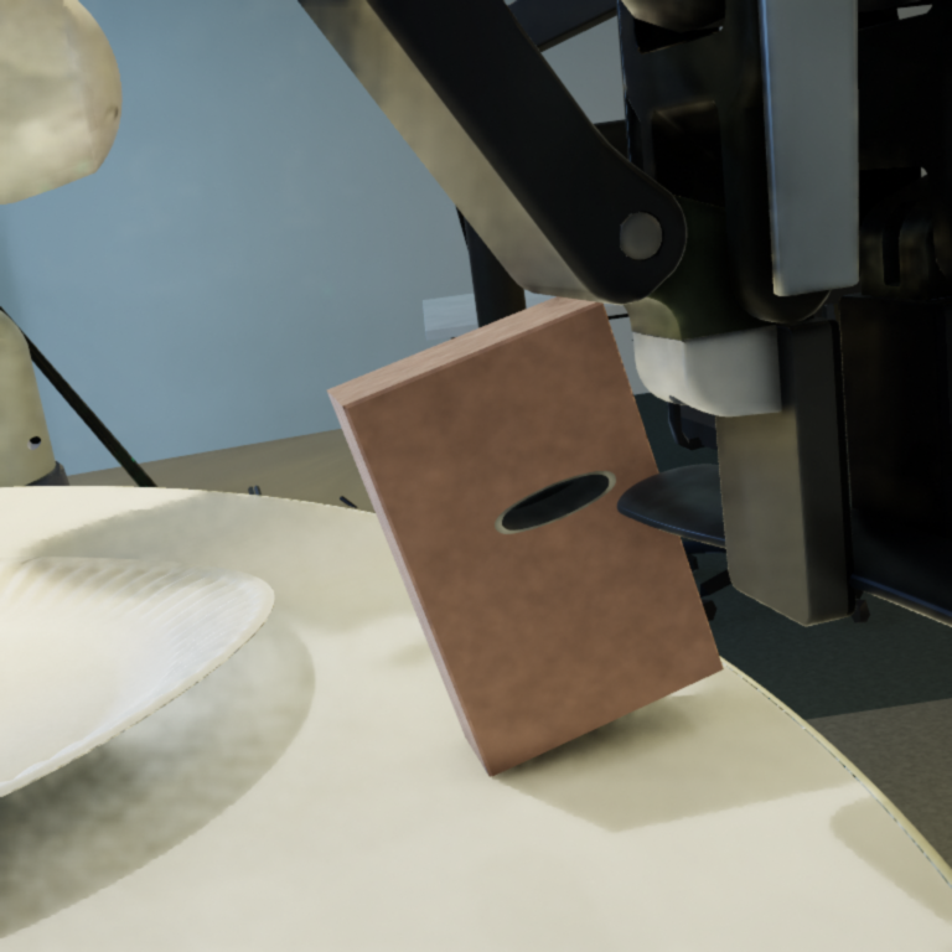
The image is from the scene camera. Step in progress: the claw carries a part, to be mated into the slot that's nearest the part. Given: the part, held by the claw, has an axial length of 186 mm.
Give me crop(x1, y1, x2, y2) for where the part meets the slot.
crop(380, 200, 780, 600)
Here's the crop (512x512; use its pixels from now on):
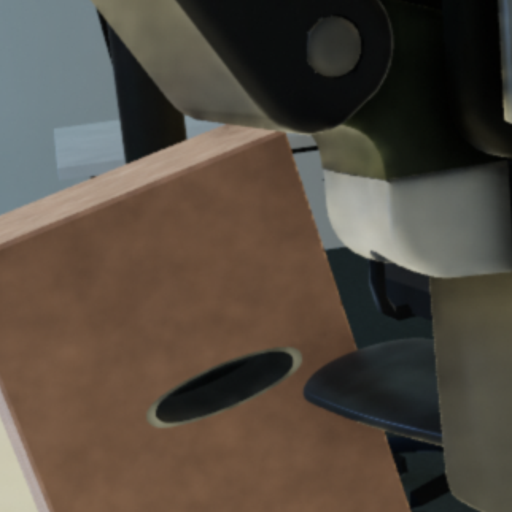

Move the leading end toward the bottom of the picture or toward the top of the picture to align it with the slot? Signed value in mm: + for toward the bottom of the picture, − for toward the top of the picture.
6.7

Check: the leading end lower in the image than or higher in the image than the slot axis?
Higher

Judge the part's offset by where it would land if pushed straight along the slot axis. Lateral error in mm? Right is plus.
11.9 mm

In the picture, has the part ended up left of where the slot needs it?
No

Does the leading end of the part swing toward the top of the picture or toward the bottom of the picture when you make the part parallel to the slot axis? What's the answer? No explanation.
Up

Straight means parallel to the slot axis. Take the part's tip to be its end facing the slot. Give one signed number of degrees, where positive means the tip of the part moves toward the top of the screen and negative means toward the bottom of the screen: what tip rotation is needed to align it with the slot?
5

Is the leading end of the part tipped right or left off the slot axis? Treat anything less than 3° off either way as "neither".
neither

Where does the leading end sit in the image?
(343, 363)

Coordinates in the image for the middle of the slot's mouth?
(224, 386)

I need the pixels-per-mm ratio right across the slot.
6.4

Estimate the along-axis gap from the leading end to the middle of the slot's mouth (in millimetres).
17.4 mm

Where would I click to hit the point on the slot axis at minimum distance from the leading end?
(262, 414)

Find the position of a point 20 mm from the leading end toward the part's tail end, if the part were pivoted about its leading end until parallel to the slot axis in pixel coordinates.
(399, 395)

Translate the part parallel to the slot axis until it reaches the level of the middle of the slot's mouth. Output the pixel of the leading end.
(300, 338)
